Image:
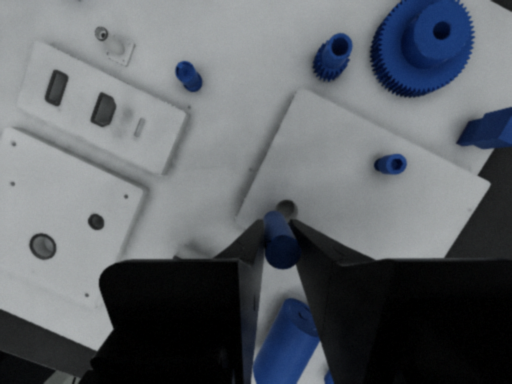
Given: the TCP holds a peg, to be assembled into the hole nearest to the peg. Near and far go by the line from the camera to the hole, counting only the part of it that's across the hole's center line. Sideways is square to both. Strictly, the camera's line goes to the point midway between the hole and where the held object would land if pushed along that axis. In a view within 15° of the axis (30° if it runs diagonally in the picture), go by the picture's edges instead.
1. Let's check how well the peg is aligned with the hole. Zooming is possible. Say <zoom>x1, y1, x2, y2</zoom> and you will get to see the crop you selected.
<zoom>230, 170, 330, 270</zoom>
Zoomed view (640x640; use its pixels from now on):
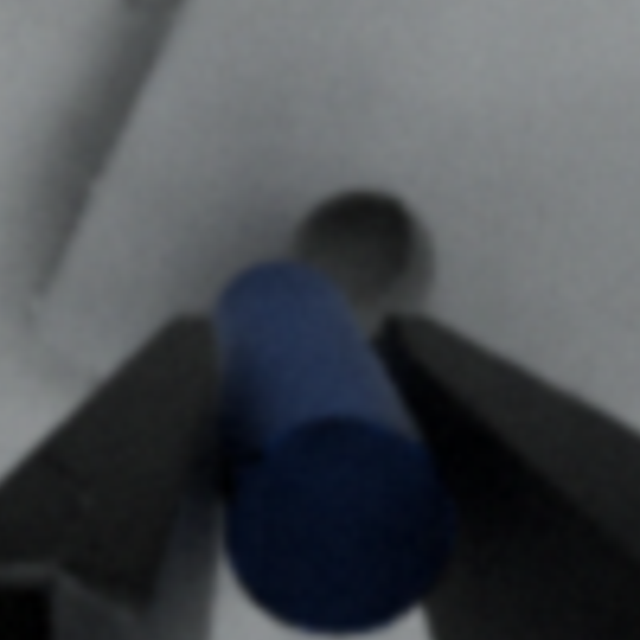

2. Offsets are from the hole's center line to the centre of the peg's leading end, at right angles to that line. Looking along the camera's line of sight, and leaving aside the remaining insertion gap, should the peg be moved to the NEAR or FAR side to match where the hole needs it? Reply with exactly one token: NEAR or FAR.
NEAR

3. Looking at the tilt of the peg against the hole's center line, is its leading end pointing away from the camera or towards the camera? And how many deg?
1 degree towards
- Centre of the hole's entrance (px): (361, 265)
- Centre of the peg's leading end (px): (280, 328)
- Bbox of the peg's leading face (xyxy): [209, 258, 351, 397]
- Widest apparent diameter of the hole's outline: 150 px
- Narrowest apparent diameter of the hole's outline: 144 px
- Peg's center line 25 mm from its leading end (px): (306, 405)
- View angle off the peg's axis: 17 degrees
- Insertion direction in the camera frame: [0.02, -0.11, 0.99]
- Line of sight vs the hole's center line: 15 degrees
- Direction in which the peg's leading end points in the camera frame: [0.00, -0.12, 0.99]

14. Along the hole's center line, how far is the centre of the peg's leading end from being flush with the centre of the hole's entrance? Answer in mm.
Hard to tell at this size: probably 0 to 5 mm. A closer look would settle it.
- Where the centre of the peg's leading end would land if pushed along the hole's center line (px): (279, 323)
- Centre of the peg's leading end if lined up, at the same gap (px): (363, 269)
